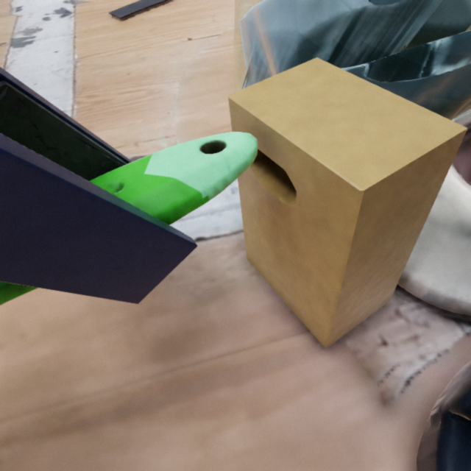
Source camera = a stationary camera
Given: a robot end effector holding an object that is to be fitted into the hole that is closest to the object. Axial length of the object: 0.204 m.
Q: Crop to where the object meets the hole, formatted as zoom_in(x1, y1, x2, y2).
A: zoom_in(90, 0, 320, 230)
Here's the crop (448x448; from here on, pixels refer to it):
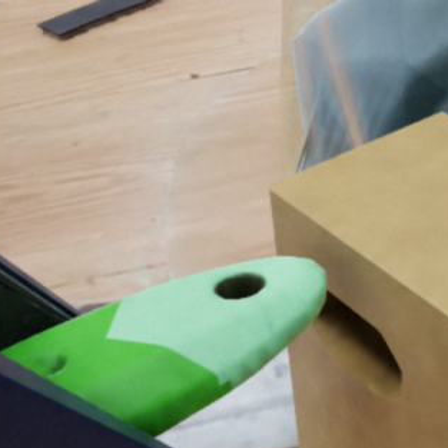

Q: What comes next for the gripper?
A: Shift the object 14.0 mm toward the bottom of the picture and 10.0 mm away from the viewer. Then slide it straight in.
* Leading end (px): (319, 273)
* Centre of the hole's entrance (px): (352, 343)
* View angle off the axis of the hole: 63°
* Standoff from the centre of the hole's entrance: 4.8 mm
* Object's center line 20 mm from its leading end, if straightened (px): (222, 320)
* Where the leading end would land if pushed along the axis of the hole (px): (342, 263)
